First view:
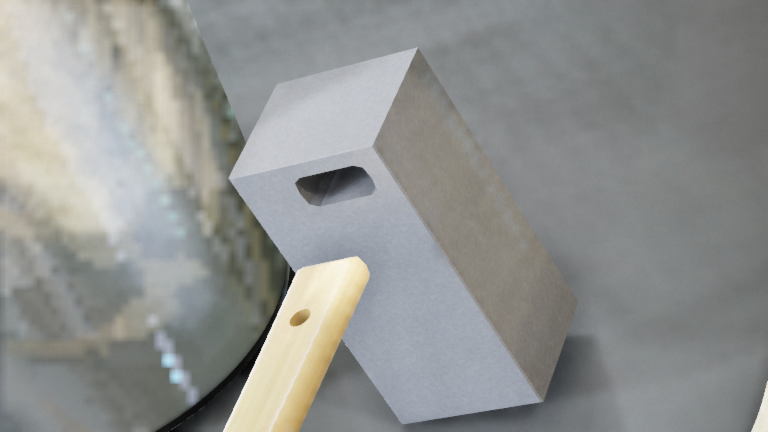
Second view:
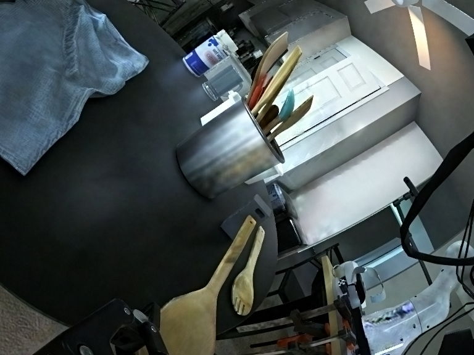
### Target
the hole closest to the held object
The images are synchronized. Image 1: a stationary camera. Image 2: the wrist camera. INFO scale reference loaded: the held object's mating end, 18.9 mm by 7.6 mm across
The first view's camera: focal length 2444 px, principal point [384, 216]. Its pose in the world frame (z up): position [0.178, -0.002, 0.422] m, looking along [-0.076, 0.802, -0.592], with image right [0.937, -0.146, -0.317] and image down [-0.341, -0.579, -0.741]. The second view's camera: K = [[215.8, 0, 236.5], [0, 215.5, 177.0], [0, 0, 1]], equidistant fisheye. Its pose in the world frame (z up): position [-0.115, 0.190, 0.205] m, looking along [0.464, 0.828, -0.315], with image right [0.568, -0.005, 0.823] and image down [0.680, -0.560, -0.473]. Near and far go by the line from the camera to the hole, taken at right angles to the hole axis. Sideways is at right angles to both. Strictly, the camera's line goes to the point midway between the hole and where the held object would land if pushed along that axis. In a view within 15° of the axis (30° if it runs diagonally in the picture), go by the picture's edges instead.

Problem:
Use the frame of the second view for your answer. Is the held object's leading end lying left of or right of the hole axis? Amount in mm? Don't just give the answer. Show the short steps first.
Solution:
Leading end at [251, 219], hole at [259, 213]
Gap along the axis ≈ 14.0 mm
Pushed straight in, it lands at [253, 216]
Its miss has a component of 4.5 px left
Scale that way ≈ 0.56 px/mm
Offset = 4.5 / 0.56 = 8.0 mm
Answer: left, 8.0 mm

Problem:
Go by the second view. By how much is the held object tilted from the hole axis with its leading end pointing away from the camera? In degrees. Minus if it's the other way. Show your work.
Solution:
If it were straight, the held object would be seen about 25° from end-on
It's seen about 24° from end-on
Its tail end leans 25 - 24 = 1° toward the camera, so its leading end points away from the camera
Answer: +1

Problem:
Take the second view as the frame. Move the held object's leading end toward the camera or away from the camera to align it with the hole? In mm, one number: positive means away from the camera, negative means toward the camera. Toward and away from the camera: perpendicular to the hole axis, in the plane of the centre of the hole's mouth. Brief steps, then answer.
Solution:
The second view: leading end at [251, 219], hole at [259, 213]
The first view: leading end at [335, 268], hole at [335, 186]
Let g be the gap along the axis, d the offset away from the second view's camera, and s the offset to the right in the second view
s ≈ -8.0 mm
In the second view it looks 15.1 mm out along the axis: 0.38 g + 0.93 d + 0.03 s = 15.1
In the first view it looks 17.5 mm out along the axis: 0.73 g + 0.19 d - 0.65 s = 17.5
Solving: g = 14.1 mm, d = 10.8 mm
Answer: -10.8

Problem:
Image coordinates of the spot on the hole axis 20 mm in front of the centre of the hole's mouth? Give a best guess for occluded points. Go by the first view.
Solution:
[308, 243]

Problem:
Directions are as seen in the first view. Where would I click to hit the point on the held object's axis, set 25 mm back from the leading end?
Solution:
[300, 343]

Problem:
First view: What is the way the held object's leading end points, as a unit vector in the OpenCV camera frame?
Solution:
[0.31, -0.67, 0.68]

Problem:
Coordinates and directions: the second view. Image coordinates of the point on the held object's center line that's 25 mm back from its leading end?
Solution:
[249, 224]

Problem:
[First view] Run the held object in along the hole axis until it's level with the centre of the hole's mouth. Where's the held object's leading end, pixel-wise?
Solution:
[353, 228]

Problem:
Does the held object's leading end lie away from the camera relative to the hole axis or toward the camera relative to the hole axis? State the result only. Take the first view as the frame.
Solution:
away
